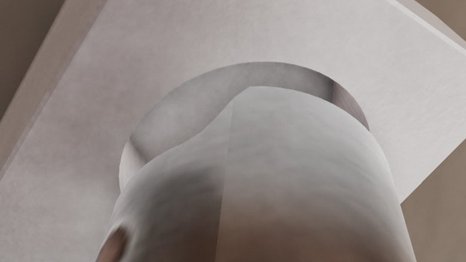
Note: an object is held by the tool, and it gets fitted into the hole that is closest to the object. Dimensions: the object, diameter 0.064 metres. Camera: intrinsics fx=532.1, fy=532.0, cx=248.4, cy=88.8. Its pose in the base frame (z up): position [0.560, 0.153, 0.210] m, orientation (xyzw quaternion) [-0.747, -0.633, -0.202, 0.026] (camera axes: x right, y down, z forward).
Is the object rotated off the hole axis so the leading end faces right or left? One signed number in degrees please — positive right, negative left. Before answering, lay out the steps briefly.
Leading end at (258, 198)
10 mm back along its center line: (257, 228)
If it were straight, that would be at (267, 228)
The difference has a component of 9.3 px left
At about 4.39 px/mm, that's 9.3 / 4.39 = 2.1 mm
Its rear end leans asin(2.1 / 10) = 12° that way, so its leading end points right
So: 12

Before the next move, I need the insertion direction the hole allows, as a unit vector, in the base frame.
[-0.30, 0.18, -0.94]

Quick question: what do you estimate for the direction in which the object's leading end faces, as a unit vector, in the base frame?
[-0.27, 0.39, -0.88]

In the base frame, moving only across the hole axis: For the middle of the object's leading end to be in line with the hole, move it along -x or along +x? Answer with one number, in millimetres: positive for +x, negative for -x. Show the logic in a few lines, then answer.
Move right ≈ -0.4 mm, along [-0.14, 0.96, 0.23]
Move to the far side ≈ 3.4 mm, along [0.94, 0.20, -0.26]
x: -0.4 × -0.14 + 3.4 × 0.94 = 3.3 mm
So: 3.3

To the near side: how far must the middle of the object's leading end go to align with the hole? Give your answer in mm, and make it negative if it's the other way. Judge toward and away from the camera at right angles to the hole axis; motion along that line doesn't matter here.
-3.4

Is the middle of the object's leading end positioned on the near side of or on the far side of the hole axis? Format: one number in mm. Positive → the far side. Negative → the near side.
-3.4

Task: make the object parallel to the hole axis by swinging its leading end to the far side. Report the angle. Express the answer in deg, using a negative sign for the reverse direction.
-3

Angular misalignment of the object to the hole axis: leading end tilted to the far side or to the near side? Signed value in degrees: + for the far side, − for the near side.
3

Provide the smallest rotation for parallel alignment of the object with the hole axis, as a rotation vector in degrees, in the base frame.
[-12, 1, 4]
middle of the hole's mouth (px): (249, 172)
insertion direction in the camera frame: [-0.18, -0.53, 0.83]
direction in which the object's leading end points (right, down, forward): [0.04, -0.52, 0.85]
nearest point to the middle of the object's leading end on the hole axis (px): (259, 208)
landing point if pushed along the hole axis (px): (248, 163)
